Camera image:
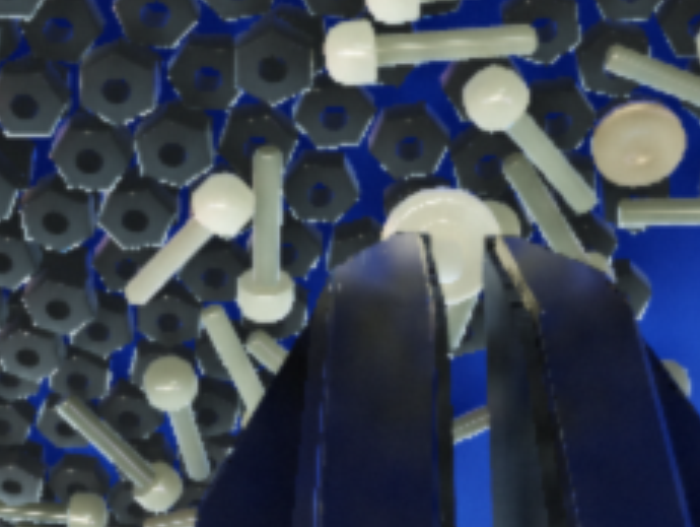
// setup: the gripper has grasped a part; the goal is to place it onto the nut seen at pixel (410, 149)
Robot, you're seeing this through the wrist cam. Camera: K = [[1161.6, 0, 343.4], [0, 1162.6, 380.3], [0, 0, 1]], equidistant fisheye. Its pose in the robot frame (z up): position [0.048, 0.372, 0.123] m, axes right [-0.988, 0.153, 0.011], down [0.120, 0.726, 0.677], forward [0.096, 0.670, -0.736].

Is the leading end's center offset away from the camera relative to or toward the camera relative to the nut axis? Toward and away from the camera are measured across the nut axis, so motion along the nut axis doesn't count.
away
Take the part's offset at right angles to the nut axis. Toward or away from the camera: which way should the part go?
Toward the camera
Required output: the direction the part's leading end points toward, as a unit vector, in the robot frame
[0.01, 0.22, -0.98]
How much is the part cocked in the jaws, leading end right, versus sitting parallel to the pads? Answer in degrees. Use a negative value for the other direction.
-0.6
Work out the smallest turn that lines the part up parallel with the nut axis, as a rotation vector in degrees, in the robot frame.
[-13, 1, 0]
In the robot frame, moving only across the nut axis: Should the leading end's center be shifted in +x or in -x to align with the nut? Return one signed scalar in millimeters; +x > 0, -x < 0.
2
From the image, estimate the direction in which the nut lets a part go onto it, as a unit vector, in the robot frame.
[0.00, 0.00, -1.00]
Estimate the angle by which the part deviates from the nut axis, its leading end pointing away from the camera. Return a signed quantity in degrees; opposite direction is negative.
12.8
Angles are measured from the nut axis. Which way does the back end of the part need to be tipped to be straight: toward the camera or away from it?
The back end needs to be tipped away from the camera.
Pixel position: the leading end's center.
(441, 243)
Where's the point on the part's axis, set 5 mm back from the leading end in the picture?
(444, 264)
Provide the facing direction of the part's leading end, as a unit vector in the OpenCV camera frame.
[0.01, -0.50, 0.87]
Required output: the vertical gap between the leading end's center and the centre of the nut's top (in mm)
13 mm
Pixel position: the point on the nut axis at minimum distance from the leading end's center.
(417, 218)
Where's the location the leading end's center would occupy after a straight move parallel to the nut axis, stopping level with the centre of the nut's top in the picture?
(431, 173)
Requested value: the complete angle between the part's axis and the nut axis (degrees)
12.8 degrees
